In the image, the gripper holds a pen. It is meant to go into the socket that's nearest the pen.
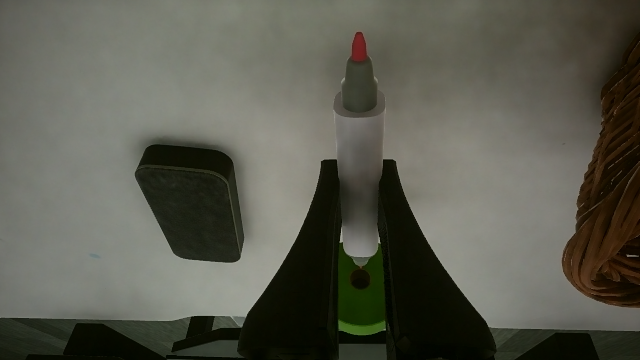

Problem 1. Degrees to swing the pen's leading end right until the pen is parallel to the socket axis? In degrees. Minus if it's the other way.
0
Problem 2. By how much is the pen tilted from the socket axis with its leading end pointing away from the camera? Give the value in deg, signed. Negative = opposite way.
-6
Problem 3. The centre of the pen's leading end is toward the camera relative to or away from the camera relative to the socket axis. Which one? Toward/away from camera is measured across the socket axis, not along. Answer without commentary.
toward
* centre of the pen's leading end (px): (360, 268)
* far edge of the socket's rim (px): (360, 269)
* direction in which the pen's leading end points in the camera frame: [0.08, 0.69, 0.72]
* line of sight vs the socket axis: 23°
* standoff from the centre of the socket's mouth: 0.0187 m
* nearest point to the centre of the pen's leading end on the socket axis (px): (360, 264)
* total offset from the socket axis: 0.0019 m
